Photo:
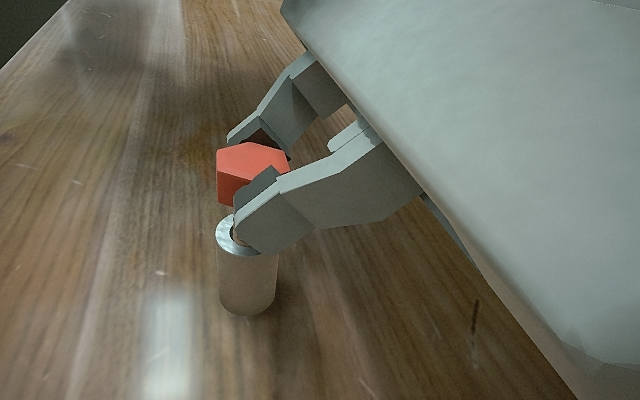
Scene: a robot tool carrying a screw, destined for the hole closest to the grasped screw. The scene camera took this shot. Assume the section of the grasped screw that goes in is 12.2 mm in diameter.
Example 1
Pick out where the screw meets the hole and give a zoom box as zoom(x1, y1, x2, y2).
zoom(160, 160, 350, 350)
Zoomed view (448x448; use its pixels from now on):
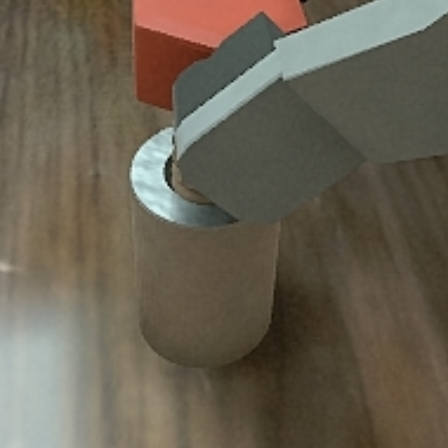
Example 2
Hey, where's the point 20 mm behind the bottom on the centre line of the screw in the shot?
[215, 83]
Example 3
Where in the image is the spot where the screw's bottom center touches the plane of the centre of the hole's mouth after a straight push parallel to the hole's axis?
[210, 197]
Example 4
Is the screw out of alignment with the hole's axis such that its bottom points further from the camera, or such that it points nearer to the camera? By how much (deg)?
Nearer, 4.2°
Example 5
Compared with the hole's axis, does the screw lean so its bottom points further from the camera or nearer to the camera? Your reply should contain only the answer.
Nearer
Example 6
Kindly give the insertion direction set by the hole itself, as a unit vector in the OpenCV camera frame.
[-0.14, 0.76, 0.63]
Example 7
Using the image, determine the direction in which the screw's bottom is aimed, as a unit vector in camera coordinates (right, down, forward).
[-0.15, 0.81, 0.57]
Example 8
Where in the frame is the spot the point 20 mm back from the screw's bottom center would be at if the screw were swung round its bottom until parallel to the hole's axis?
[212, 88]
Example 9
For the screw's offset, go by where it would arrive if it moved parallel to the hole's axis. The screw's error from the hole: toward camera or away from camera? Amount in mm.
Toward camera, 6.3 mm.
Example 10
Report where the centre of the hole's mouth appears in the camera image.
[208, 170]
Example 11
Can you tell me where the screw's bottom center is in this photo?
[210, 184]
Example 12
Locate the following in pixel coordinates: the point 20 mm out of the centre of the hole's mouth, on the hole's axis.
[210, 77]
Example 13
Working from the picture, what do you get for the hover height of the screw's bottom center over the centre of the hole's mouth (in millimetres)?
3.0 mm
